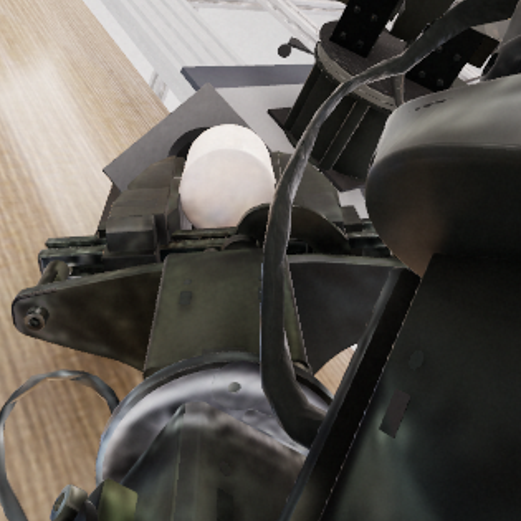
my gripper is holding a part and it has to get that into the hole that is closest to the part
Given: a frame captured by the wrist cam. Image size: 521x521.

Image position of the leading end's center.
[228, 164]

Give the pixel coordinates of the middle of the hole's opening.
[206, 166]

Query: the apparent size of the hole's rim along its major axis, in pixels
82

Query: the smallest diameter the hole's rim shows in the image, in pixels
79

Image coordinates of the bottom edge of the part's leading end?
[228, 203]

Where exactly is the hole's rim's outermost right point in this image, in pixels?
[247, 165]

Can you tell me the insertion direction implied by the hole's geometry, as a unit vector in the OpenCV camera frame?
[0.02, 0.26, 0.97]

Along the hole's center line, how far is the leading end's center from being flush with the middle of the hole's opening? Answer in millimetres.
Unclear when looking along the axis: about 0 to 21 mm. A side view would settle it.

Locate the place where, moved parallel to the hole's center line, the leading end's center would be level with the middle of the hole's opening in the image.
[228, 170]

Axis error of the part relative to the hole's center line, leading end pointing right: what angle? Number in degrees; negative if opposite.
0

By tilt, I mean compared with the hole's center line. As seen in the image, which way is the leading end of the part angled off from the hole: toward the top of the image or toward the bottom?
top

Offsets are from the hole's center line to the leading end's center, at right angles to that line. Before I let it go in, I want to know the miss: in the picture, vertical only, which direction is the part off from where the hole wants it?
Down

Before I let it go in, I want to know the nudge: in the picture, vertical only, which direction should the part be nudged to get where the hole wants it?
Up
